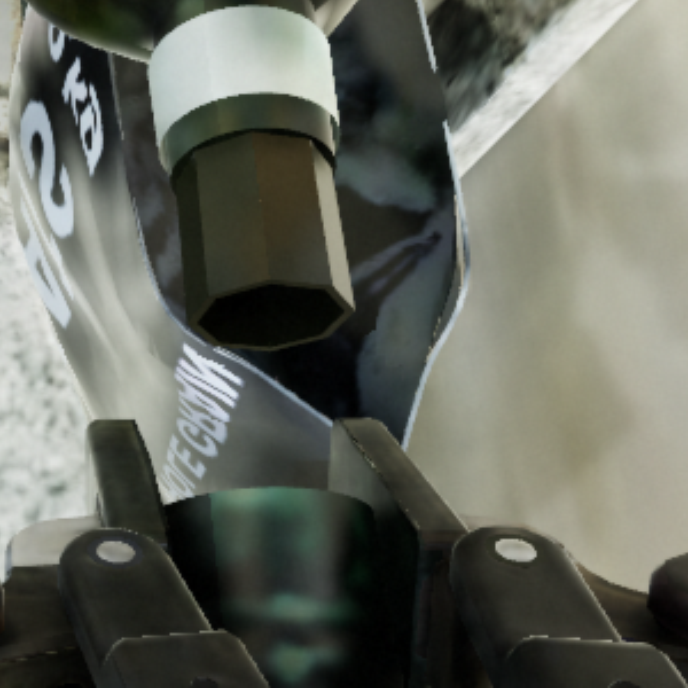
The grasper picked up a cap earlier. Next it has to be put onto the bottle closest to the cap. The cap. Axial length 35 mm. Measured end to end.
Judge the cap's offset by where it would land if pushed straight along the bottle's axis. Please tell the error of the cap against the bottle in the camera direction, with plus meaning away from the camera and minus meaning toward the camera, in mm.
-9.5 mm
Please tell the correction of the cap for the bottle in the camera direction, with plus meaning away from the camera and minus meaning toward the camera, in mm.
+9.5 mm
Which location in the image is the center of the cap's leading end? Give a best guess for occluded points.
(254, 523)
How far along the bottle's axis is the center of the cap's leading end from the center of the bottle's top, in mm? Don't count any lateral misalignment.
34.5 mm
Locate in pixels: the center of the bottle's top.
(269, 317)
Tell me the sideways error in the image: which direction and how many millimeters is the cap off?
Left, 5.4 mm
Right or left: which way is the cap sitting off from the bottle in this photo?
left
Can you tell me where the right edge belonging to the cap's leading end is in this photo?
(374, 515)
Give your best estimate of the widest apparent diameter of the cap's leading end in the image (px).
235 px
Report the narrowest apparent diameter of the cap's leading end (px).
66 px
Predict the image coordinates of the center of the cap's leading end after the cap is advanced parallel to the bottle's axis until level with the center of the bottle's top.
(230, 293)
